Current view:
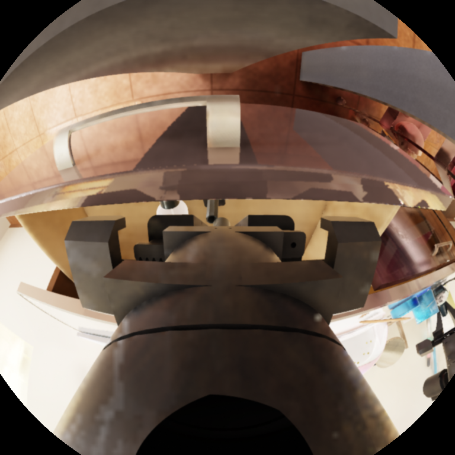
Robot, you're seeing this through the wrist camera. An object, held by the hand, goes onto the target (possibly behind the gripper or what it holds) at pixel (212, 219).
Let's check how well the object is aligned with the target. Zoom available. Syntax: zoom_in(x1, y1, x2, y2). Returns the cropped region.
zoom_in(170, 170, 270, 270)
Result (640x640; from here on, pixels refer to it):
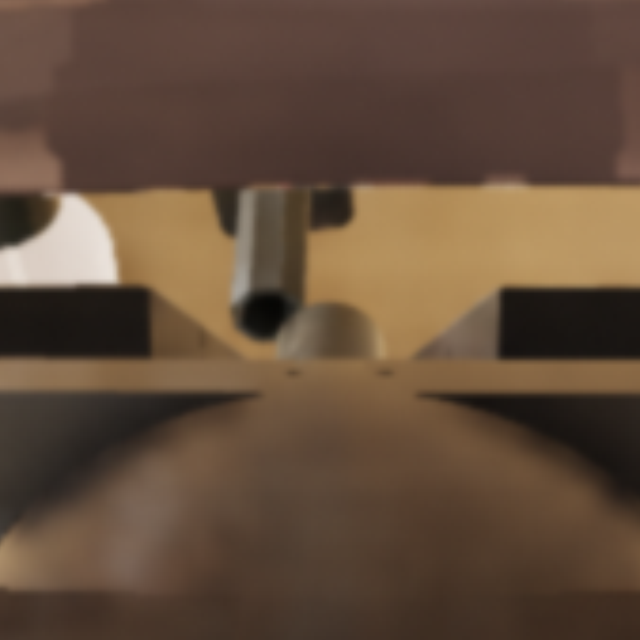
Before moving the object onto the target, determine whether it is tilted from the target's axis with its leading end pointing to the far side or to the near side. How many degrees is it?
Far side, 12.0°
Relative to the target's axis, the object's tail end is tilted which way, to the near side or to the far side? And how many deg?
Near side, 12.0°
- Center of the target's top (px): x=268, y=316
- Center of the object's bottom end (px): x=329, y=348
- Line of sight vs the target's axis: 43.8°
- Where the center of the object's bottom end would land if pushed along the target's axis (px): x=329, y=316
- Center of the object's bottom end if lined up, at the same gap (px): x=267, y=347
